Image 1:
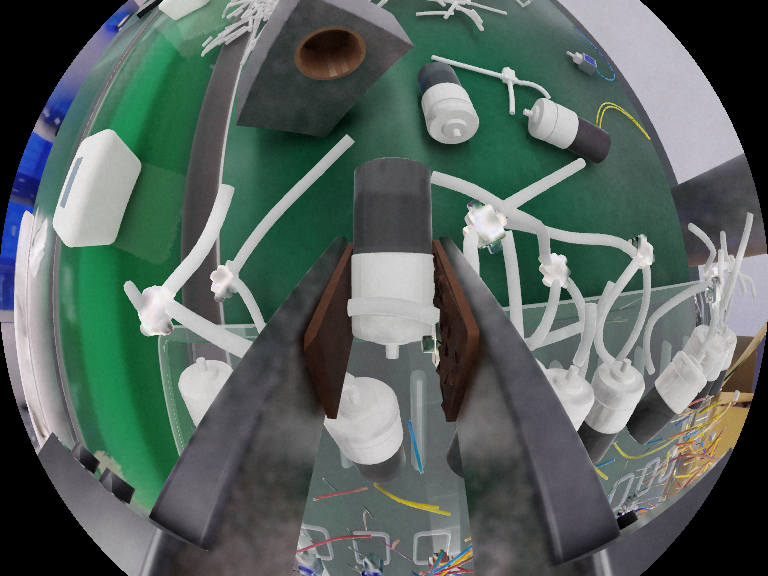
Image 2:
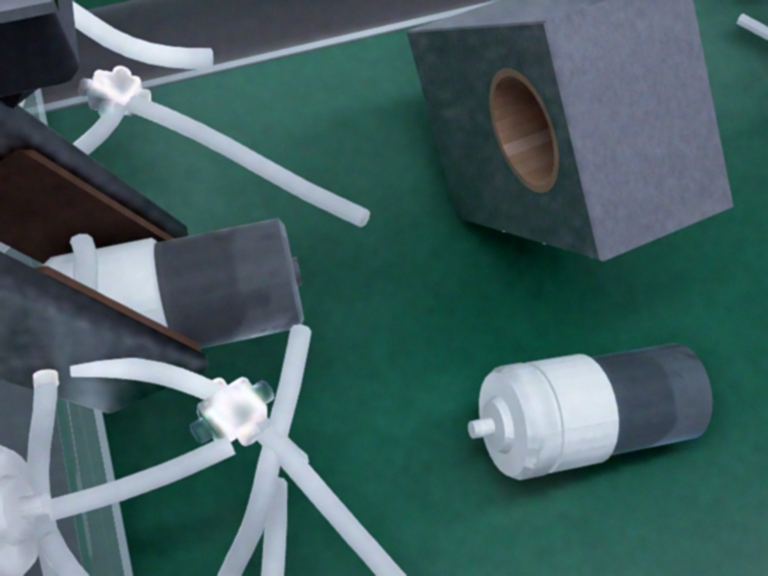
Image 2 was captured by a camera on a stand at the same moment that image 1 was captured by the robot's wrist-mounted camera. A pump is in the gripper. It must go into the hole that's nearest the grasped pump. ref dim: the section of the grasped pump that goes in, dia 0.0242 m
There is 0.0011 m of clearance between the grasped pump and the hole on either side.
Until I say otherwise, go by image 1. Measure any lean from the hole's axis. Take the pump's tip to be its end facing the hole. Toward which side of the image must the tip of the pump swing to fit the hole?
Left
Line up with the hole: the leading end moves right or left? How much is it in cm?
Left, 0.92 cm
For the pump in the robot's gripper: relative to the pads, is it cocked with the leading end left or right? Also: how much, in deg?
0.0°
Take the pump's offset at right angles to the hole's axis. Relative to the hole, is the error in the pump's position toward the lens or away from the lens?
Away from the lens
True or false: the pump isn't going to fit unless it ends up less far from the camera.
True
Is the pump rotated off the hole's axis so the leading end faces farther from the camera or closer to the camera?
Closer
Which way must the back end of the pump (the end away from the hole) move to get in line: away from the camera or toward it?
Toward it
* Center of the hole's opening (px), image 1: [330, 54]
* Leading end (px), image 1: [392, 167]
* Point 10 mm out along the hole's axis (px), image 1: [334, 67]
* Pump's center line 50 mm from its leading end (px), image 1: [392, 323]
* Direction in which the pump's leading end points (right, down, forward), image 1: [0.00, -1.00, -0.05]
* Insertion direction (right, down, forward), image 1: [-0.24, -0.97, 0.07]
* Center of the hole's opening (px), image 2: [522, 131]
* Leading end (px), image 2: [299, 270]
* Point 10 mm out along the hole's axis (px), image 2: [485, 145]
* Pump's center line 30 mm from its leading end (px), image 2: [163, 298]
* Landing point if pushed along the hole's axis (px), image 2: [538, 178]
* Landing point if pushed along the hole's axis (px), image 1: [355, 59]
